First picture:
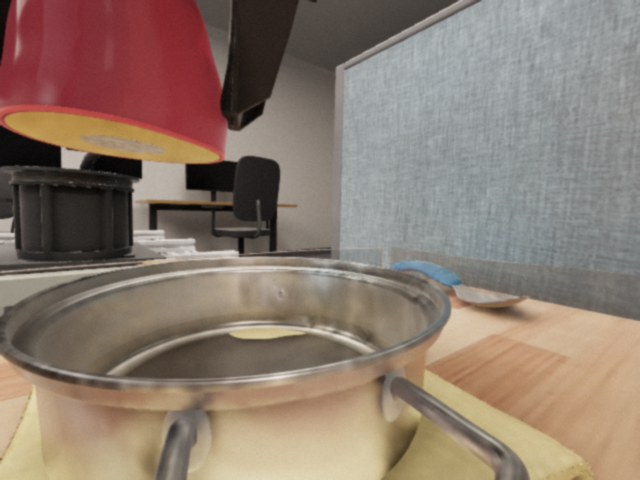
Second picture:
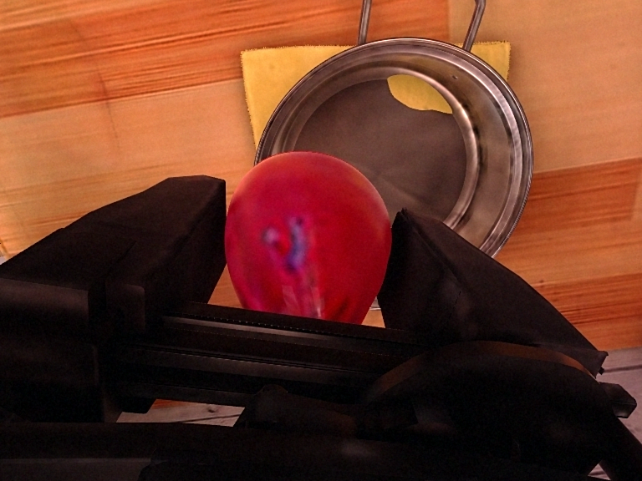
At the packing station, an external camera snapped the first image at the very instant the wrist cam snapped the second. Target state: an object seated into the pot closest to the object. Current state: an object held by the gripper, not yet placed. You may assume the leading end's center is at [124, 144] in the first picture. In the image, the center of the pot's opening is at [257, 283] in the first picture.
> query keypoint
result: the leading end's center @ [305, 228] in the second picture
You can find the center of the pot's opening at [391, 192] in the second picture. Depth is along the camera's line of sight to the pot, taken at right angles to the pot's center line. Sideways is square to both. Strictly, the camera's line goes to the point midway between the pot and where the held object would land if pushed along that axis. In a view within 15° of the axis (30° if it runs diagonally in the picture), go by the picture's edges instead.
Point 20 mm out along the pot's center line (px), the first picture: [257, 210]
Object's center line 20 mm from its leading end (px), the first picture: [127, 50]
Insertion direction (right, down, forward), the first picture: [-0.02, 1.00, 0.09]
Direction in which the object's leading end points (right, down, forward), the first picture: [-0.07, 1.00, 0.06]
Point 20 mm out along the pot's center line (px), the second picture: [403, 210]
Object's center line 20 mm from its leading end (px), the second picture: [306, 259]
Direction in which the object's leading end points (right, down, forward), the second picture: [-0.06, -0.38, 0.92]
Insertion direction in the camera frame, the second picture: [0.00, -0.39, 0.92]
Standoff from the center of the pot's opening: 34 mm
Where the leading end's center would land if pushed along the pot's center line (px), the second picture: [308, 195]
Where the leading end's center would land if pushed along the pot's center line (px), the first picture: [129, 296]

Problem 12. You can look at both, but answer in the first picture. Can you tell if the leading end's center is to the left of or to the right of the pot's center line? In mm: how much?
30 mm left
